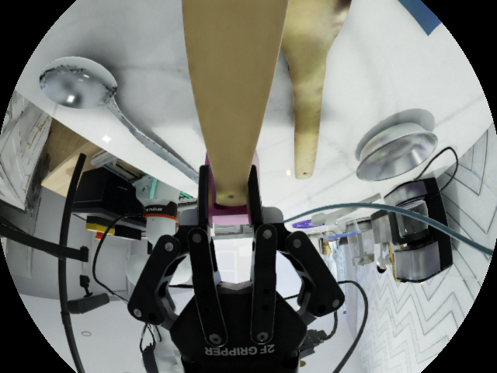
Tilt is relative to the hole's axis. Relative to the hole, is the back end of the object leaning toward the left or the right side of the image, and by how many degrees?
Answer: Toward the right side, 18 degrees
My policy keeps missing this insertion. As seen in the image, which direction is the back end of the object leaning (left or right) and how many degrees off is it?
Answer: Right, 18 degrees
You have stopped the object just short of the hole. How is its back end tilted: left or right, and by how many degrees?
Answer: Right, 18°
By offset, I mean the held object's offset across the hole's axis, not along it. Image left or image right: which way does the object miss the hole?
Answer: Image right
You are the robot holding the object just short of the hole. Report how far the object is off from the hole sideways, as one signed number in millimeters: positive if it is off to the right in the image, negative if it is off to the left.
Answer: +3.9 mm
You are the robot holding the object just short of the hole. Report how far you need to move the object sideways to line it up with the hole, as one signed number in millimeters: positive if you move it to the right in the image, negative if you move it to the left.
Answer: -3.9 mm
